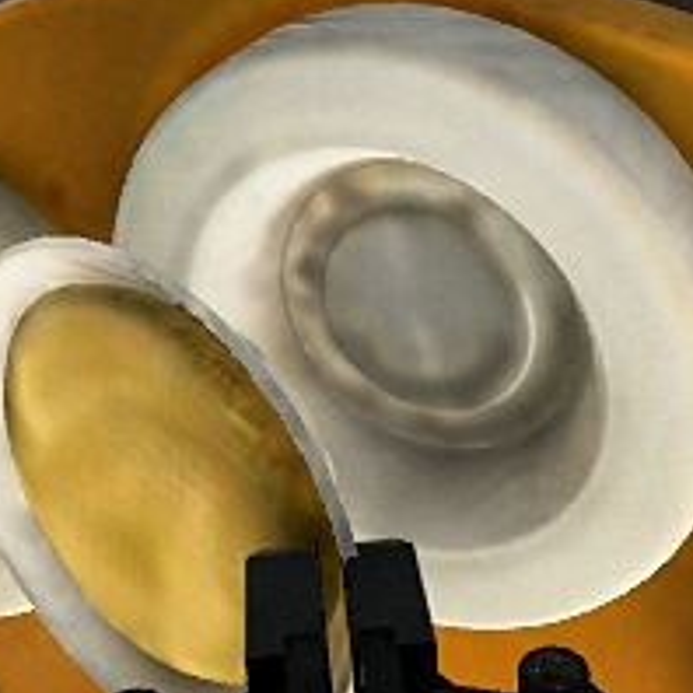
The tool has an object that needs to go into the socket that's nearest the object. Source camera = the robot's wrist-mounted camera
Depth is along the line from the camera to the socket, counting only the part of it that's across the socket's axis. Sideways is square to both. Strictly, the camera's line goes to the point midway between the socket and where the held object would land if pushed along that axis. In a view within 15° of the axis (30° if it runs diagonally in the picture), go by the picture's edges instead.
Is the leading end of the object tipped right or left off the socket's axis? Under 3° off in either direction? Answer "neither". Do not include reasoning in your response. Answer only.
right
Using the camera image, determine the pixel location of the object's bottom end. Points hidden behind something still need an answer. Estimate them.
(210, 458)
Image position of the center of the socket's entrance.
(386, 361)
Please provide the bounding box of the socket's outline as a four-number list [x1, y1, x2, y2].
[195, 151, 604, 550]
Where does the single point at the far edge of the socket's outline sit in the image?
(276, 475)
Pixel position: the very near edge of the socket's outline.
(520, 223)
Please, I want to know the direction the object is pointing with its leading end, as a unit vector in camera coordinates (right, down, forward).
[0.64, -0.33, 0.70]
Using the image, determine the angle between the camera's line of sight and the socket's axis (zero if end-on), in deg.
40°
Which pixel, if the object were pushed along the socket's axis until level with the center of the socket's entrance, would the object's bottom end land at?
(335, 332)
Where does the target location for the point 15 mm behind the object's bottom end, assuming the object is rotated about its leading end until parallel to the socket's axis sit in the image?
(149, 519)
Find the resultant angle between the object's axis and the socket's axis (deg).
11°
